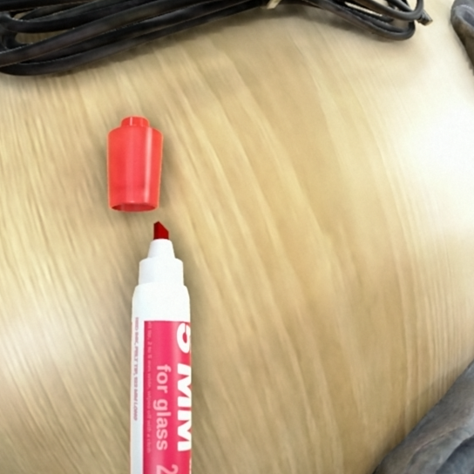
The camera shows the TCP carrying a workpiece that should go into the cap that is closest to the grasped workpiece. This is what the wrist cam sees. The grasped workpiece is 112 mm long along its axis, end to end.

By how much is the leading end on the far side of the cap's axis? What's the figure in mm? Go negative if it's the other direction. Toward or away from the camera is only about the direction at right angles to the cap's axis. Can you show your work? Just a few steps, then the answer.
Leading end at (159, 223), cap at (133, 207)
Gap along the axis ≈ 4.3 mm
Pushed straight in, it lands at (159, 209)
Its miss has a component of 2.0 px further from the camera
Scale that way ≈ 0.6 px/mm
Offset = 2.0 / 0.6 = 3.3 mm
Answer: 3.3
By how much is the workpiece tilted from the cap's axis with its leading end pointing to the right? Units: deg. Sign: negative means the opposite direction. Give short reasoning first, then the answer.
Leading end at (159, 223)
50 mm back along its center line: (158, 389)
If it were straight, that would be at (159, 378)
The difference has a component of 3.0 px to the left
At about 3.32 px/mm, that's 3.0 / 3.32 = 0.9 mm
Its rear end leans asin(0.9 / 50) = 1° that way, so its leading end points to the right
Answer: 1
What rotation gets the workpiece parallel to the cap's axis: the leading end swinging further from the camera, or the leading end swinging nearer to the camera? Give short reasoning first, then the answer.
If it were straight, the workpiece would be seen about 82° from end-on
It's seen about 66° from end-on
Its rear end leans 82 - 66 = 16° nearer to the camera, so its leading end points further from the camera
Answer: nearer
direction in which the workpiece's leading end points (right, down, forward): [0.00, -0.95, 0.32]
